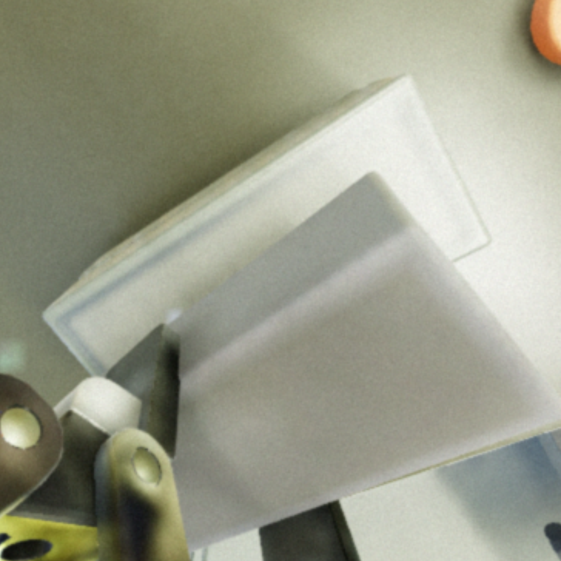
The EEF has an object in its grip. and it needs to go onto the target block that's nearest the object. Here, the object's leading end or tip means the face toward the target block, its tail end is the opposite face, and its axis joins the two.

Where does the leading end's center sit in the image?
x=230, y=376
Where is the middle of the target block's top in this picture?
x=240, y=284
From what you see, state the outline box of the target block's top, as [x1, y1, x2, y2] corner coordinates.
[37, 67, 498, 425]
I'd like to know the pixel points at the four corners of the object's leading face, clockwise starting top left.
x=46, y=414, x=372, y=165, x=498, y=319, x=154, y=489
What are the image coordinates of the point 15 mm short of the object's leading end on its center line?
x=226, y=417
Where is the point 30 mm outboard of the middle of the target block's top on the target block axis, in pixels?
x=235, y=334
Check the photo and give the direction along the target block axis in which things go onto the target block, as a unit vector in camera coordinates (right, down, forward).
[0.14, -0.36, 0.92]
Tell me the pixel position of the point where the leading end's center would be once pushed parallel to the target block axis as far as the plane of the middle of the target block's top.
x=232, y=355
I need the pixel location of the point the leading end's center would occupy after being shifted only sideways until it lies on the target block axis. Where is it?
x=239, y=299
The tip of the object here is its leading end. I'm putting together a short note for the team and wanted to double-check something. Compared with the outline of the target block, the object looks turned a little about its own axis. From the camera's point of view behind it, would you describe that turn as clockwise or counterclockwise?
Counterclockwise
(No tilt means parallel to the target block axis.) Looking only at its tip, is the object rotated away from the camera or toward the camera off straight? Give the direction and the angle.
Toward the camera, 10.0°
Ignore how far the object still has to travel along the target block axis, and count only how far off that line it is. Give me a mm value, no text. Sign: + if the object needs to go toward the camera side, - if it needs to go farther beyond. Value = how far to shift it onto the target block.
24.7
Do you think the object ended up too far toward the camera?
No
